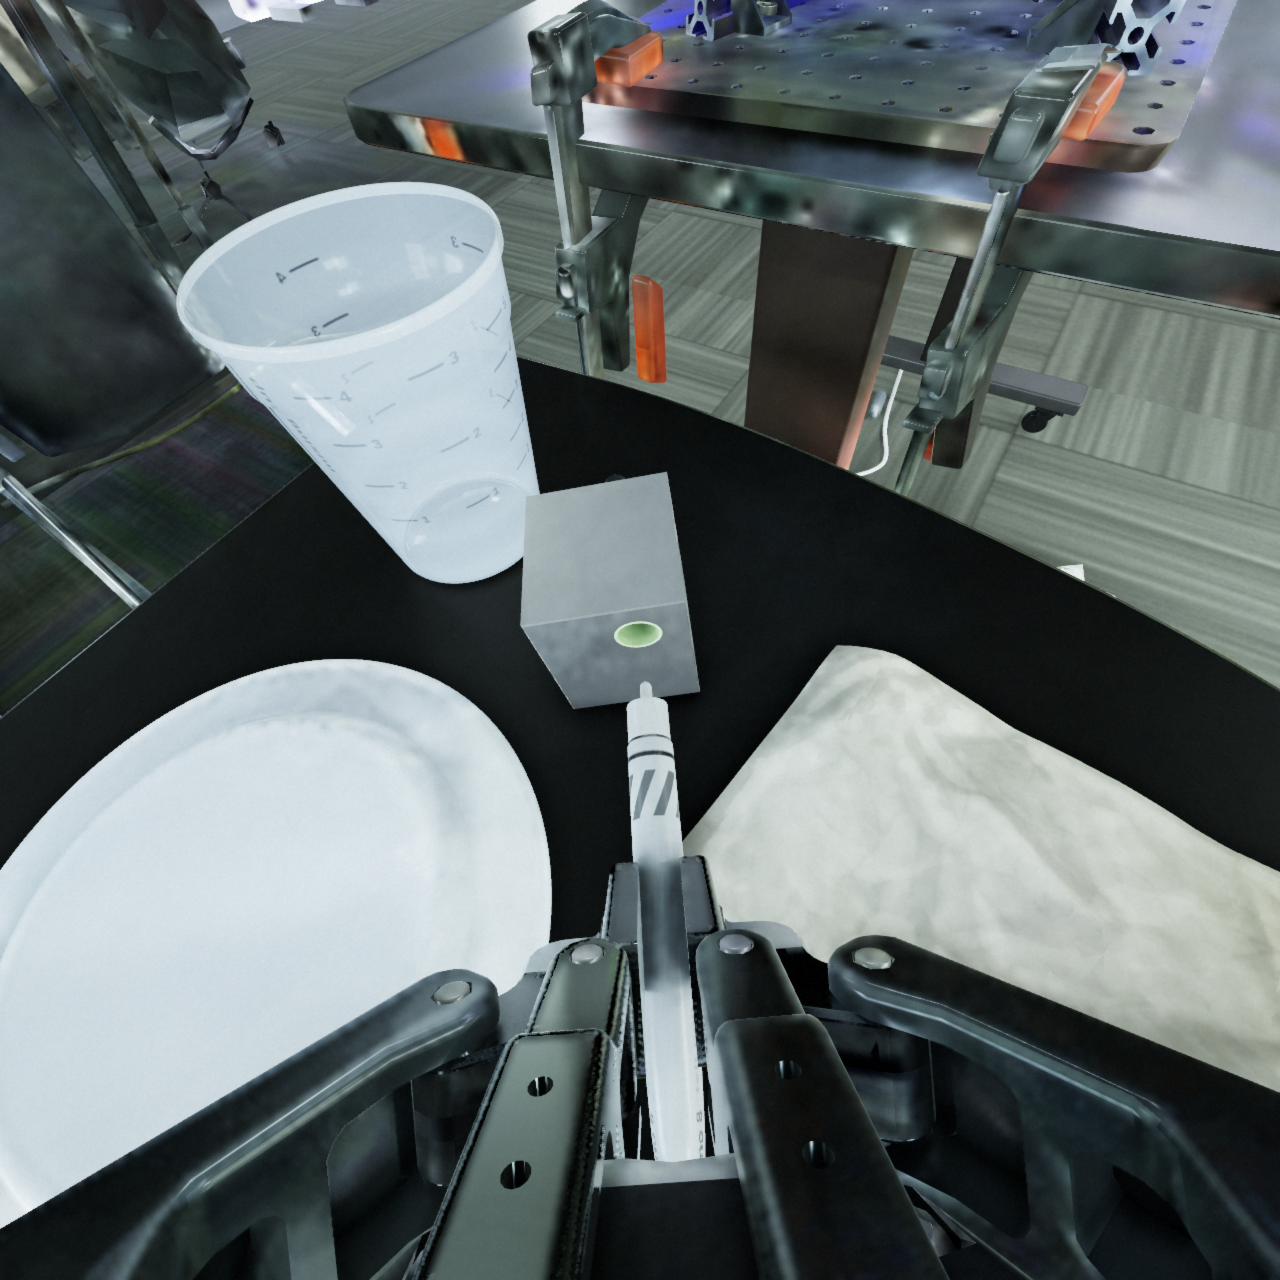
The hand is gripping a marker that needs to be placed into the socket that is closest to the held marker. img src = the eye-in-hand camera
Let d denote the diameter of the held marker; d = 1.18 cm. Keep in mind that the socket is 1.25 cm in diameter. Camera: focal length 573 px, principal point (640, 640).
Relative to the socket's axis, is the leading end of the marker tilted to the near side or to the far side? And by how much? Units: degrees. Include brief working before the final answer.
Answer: If it were straight, the marker would be seen about 63° from end-on
It's seen about 62° from end-on
Its rear end leans 63 - 62 = 1° to the near side, so its leading end points to the far side
So: Far side, 1°
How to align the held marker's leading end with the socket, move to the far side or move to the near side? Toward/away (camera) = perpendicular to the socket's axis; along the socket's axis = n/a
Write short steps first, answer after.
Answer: Leading end at (645, 682), socket at (638, 634)
Gap along the axis ≈ 17.4 mm
Pushed straight in, it lands at (640, 629)
Its miss has a component of 5.0 px to the near side
Scale that way ≈ 1.82 px/mm
Offset = 5.0 / 1.82 = 2.7 mm
So: Far side
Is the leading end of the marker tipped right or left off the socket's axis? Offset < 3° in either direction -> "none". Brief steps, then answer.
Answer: Leading end at (645, 682)
50 mm back along its center line: (659, 874)
If it were straight, that would be at (662, 874)
The difference has a component of 2.7 px left
At about 4.34 px/mm, that's 2.7 / 4.34 = 0.6 mm
Its rear end leans asin(0.6 / 50) = 1° that way, so its leading end points right
So: none
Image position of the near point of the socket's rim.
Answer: (637, 623)
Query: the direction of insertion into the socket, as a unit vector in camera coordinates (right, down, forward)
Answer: [-0.07, -0.85, 0.52]
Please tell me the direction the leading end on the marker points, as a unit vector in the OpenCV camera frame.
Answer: [-0.06, -0.84, 0.54]
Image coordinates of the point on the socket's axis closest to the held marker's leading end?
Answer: (642, 687)
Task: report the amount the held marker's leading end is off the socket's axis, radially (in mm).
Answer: 2.9 mm
